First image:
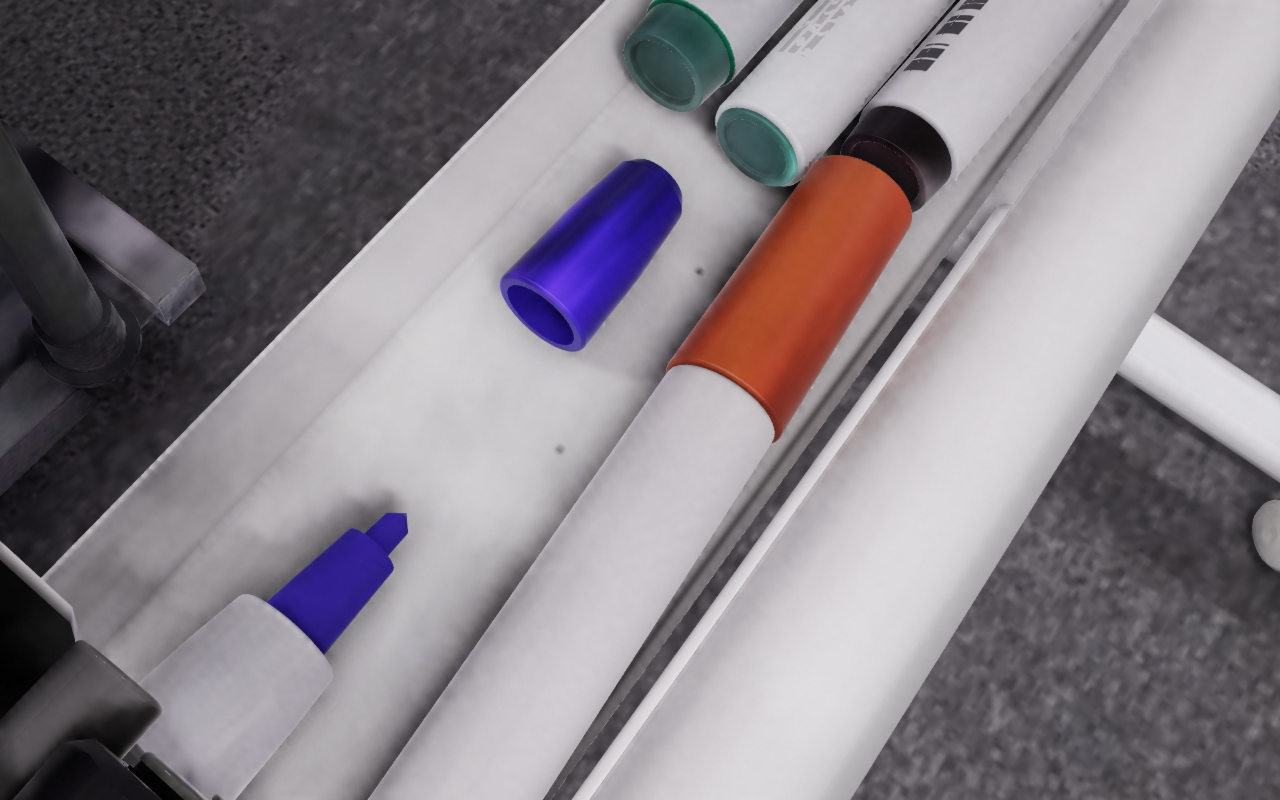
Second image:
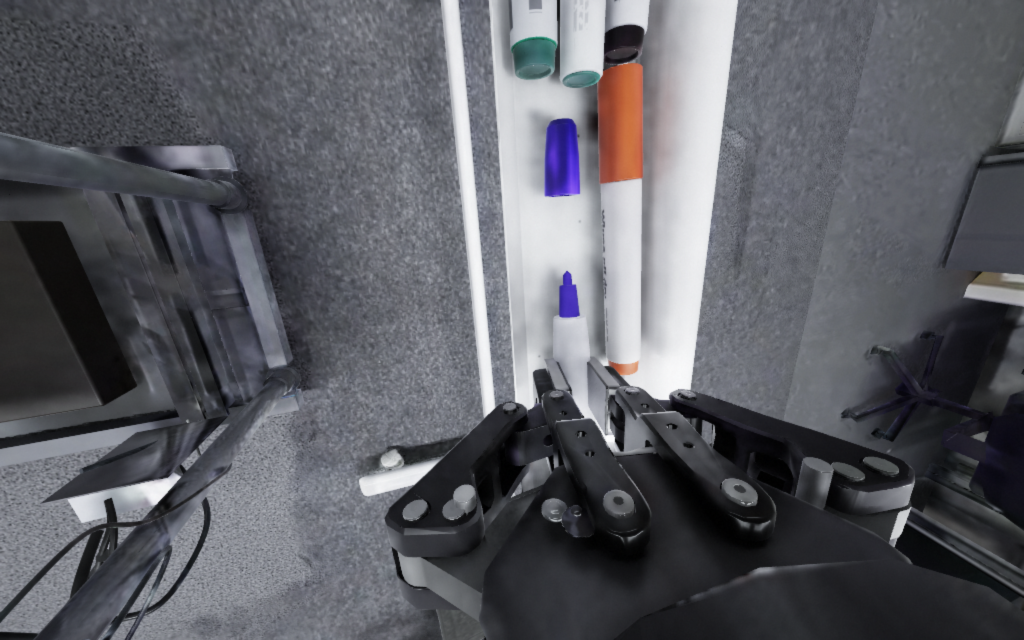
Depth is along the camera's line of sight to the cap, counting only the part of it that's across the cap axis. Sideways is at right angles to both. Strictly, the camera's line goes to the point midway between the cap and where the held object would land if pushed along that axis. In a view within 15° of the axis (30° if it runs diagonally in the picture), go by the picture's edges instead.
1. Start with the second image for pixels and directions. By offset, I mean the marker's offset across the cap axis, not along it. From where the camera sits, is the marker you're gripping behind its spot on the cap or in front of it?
Behind
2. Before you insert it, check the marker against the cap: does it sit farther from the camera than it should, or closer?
Farther
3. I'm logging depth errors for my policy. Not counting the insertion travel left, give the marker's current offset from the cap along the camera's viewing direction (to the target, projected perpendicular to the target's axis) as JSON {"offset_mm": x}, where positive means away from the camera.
{"offset_mm": 4.0}
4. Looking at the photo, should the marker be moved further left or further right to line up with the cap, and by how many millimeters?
Further left, 1.8 mm
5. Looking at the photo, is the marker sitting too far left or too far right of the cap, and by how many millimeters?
Too far right, 1.8 mm
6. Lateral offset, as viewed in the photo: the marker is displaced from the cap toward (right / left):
Right
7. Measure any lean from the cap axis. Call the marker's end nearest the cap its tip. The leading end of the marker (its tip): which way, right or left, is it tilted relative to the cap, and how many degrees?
Left, 3°
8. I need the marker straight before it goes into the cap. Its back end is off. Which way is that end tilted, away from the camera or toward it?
Toward the camera.
